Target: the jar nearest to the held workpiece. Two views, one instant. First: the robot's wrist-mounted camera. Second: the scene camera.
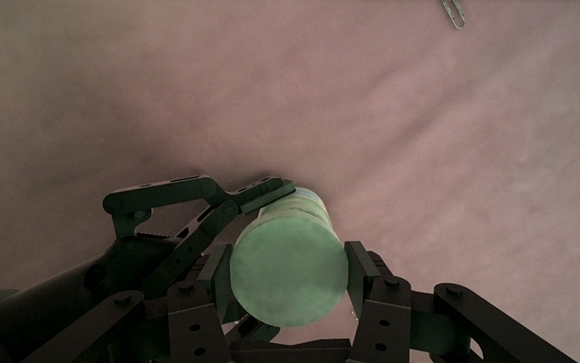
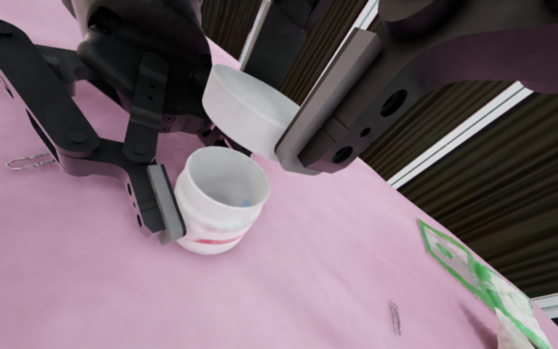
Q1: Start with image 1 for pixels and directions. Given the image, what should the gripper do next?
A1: Shift the held workpiece 3.2 mm right and 4.3 mm away from the camera. Then slide it straight on.
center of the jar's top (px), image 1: [293, 244]
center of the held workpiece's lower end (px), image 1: [288, 261]
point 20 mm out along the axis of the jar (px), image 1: [294, 260]
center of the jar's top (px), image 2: [233, 173]
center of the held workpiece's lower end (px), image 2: [263, 126]
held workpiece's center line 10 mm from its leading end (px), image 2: [273, 107]
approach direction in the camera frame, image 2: [-0.50, 0.68, 0.53]
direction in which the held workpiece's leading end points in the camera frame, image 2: [-0.51, 0.69, 0.52]
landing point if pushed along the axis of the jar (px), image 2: [239, 169]
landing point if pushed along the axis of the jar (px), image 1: [287, 238]
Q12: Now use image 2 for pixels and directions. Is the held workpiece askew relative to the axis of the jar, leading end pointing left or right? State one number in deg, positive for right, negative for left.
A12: 0
